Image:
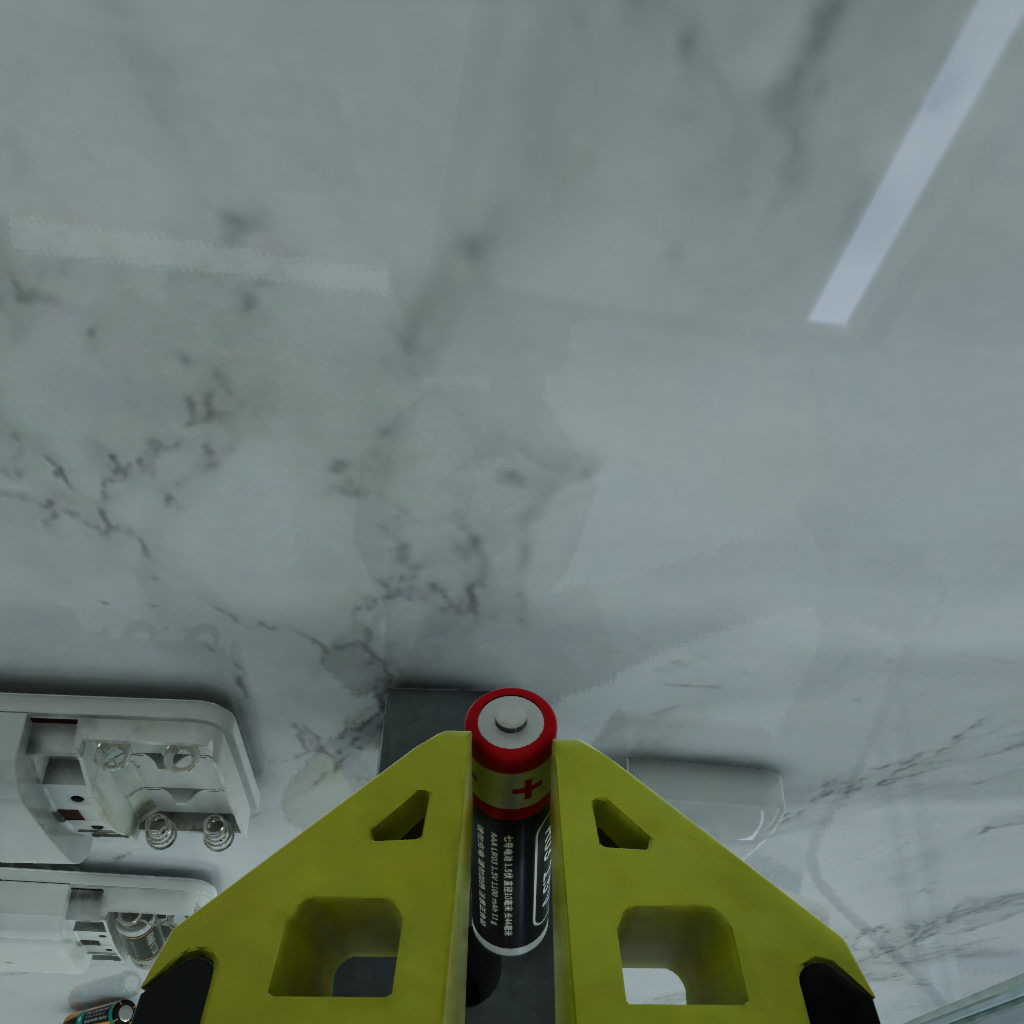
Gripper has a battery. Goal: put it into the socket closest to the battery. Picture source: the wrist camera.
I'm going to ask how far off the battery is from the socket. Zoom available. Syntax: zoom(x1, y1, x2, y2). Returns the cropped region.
zoom(370, 684, 710, 1024)
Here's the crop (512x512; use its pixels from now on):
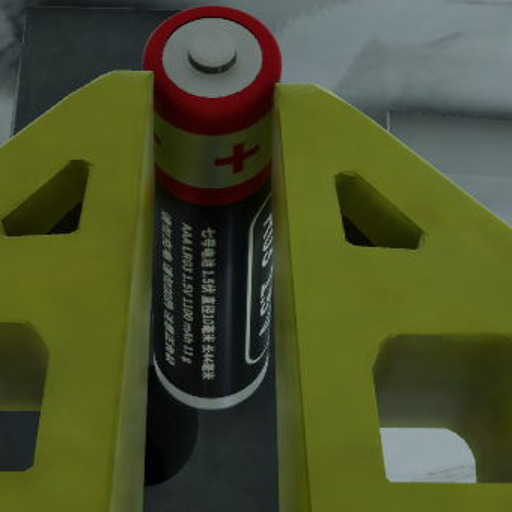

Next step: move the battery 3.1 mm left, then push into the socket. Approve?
Not yet. Swing the battery's rear end 8 deg right and 15 deg down in the image, pivoting on its leading end. Then make that move, and guide it straight in.

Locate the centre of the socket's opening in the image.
(140, 424)

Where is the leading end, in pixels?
(210, 360)

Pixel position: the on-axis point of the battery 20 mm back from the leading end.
(211, 236)

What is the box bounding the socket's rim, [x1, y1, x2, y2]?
[81, 363, 198, 487]

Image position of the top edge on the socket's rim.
(141, 363)

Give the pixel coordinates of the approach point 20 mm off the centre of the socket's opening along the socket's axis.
(165, 377)

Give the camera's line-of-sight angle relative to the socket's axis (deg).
13 deg

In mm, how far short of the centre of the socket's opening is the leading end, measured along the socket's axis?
Unclear from nearly end-on: about 11 to 31 mm. A side view would settle it.

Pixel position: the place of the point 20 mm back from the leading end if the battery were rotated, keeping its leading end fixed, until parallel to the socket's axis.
(248, 298)

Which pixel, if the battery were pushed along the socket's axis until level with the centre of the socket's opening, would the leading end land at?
(170, 427)
